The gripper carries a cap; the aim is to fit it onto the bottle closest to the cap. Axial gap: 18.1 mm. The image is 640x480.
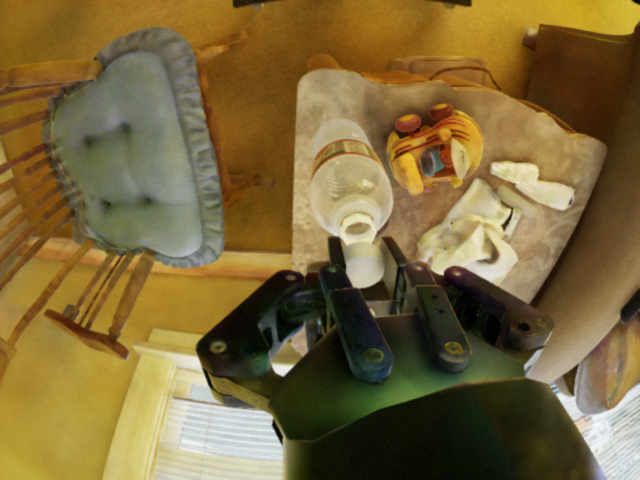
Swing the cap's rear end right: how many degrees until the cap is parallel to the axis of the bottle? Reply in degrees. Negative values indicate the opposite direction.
-1
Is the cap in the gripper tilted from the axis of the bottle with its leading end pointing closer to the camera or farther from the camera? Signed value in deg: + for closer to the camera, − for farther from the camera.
-1
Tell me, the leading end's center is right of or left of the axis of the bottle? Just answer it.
Left
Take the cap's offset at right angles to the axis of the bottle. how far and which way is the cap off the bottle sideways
2.4 mm left
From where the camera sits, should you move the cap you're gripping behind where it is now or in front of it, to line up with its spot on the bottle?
In front
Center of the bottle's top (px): (358, 234)
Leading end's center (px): (359, 260)
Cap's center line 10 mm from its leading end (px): (361, 271)
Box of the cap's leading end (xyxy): [336, 241, 382, 277]
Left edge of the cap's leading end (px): (336, 264)
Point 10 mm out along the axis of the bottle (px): (360, 244)
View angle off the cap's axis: 40°
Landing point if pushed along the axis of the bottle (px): (356, 242)
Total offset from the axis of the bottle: 6.1 mm
